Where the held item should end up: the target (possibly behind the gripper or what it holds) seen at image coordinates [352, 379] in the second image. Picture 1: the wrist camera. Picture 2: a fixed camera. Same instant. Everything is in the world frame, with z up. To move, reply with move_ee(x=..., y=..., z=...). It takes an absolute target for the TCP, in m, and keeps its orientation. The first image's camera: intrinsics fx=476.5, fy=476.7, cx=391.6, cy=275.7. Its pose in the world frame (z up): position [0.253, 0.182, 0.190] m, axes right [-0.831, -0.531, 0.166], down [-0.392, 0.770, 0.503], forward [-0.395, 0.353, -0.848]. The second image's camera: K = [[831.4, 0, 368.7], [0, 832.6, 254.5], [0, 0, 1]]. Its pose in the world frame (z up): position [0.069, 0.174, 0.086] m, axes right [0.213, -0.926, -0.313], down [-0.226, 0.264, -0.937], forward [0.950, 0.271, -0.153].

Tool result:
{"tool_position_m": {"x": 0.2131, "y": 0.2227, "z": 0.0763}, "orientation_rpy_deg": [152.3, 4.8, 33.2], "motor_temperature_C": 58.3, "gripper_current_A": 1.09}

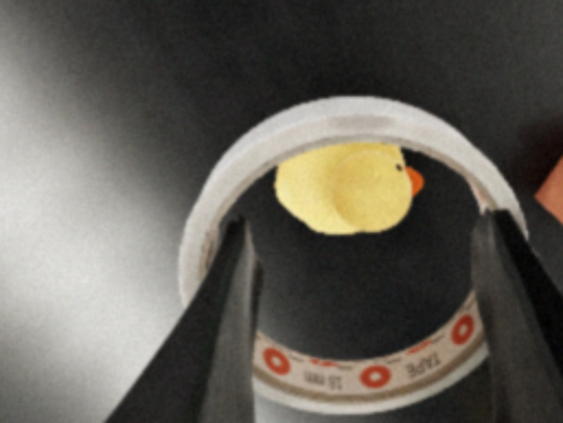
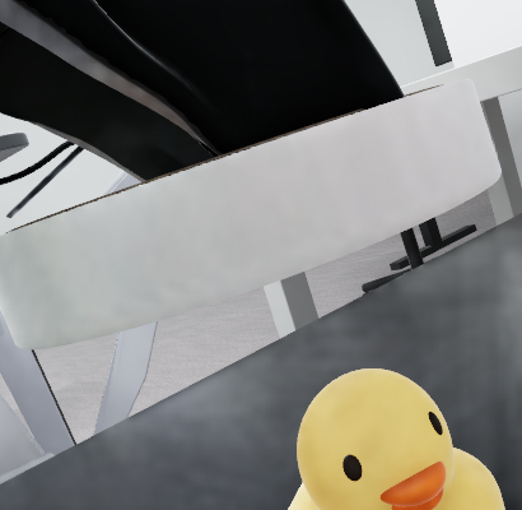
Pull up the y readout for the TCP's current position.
0.2227
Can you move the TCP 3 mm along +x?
move_ee(x=0.2161, y=0.2227, z=0.0763)
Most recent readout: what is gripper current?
1.09 A
